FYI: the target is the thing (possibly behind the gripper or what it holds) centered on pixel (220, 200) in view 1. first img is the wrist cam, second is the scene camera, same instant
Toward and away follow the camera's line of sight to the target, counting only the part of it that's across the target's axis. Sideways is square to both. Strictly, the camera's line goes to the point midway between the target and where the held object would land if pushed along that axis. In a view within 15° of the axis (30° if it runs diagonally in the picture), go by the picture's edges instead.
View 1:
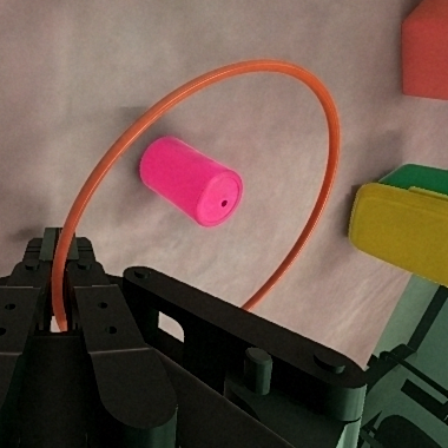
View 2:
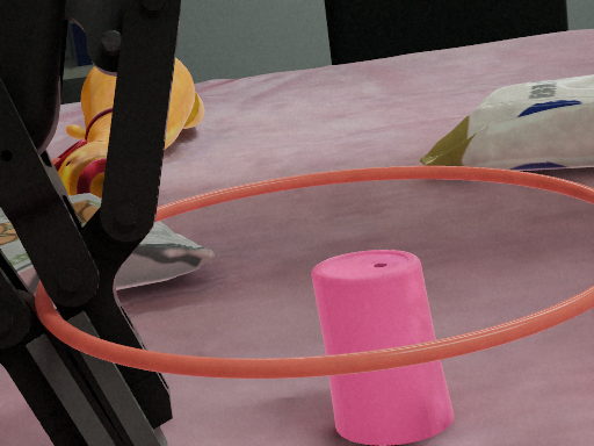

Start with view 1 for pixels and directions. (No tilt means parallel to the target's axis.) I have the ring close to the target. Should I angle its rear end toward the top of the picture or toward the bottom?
Top

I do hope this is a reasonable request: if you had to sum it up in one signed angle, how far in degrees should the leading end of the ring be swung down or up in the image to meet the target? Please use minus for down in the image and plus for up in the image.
-3°

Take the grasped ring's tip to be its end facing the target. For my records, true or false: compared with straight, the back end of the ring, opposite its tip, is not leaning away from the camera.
False

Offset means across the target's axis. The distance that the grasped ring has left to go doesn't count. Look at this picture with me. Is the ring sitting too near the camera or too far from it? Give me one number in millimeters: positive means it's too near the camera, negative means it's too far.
+1 mm

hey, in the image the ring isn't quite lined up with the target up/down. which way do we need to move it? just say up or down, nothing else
up

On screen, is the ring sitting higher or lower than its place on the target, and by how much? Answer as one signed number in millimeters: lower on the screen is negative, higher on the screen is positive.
-15 mm
